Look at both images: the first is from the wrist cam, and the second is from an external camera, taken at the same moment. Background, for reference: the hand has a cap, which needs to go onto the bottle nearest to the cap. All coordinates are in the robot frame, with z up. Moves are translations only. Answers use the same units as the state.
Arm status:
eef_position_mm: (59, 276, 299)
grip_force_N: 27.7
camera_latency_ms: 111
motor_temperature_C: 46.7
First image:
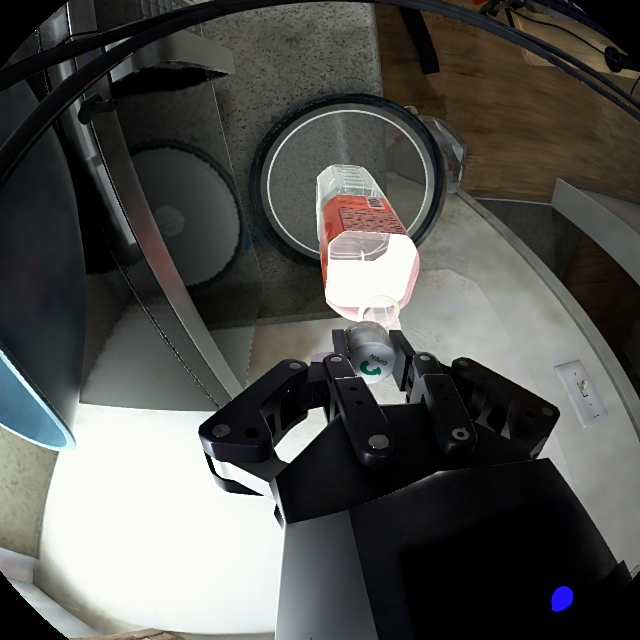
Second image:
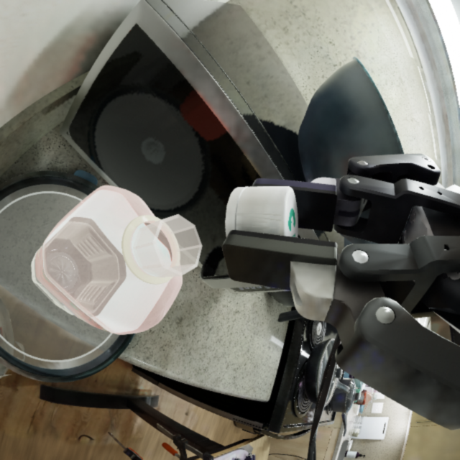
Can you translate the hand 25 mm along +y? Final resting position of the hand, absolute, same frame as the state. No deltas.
(59, 301, 299)
